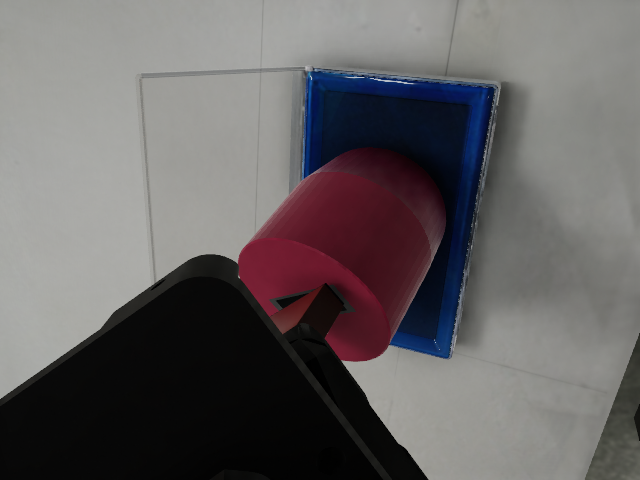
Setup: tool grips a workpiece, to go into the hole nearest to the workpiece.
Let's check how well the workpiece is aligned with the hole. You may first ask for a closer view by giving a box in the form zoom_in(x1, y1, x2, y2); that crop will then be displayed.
zoom_in(250, 230, 400, 380)
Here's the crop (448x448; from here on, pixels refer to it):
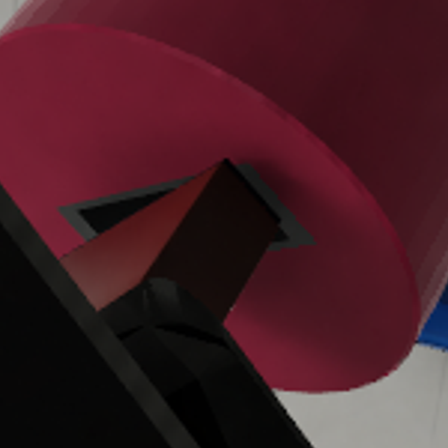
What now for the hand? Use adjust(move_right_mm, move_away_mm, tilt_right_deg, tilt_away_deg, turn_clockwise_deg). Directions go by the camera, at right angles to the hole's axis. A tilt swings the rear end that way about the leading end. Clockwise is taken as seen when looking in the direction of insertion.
adjust(0.2, 7.5, 0, 16, 7)
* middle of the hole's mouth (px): (177, 224)
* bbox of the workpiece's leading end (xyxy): [57, 154, 285, 315]
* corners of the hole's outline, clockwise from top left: (76, 210), (234, 174), (290, 239), (128, 268)
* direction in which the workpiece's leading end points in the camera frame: [0.38, -0.49, 0.79]
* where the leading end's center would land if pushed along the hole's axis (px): (194, 198)
